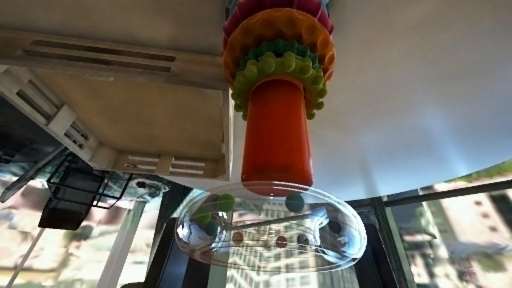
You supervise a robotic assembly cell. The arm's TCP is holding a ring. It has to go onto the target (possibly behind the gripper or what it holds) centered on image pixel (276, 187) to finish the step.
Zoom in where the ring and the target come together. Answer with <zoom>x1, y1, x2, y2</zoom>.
<zoom>170, 48, 410, 288</zoom>
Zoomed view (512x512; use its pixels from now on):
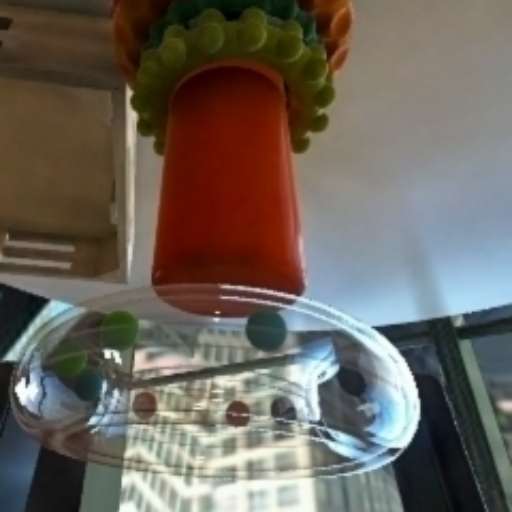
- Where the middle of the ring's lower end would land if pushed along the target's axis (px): (210, 295)
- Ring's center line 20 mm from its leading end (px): (207, 449)
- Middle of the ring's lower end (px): (209, 353)
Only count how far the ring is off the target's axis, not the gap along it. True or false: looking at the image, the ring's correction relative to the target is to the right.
True
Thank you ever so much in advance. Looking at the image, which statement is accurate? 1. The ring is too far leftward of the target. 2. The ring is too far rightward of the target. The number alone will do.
1
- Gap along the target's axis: 14.5 mm
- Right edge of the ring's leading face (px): (370, 359)
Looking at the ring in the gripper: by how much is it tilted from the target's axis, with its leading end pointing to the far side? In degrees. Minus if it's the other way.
+5
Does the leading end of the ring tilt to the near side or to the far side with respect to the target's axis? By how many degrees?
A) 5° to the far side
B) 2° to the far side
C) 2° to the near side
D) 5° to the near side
A
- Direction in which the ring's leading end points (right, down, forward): [0.06, -0.78, 0.62]
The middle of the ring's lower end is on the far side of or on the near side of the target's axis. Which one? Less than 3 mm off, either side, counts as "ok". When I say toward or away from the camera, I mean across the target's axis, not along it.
ok
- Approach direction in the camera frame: [0.05, -0.83, 0.55]
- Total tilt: 5°
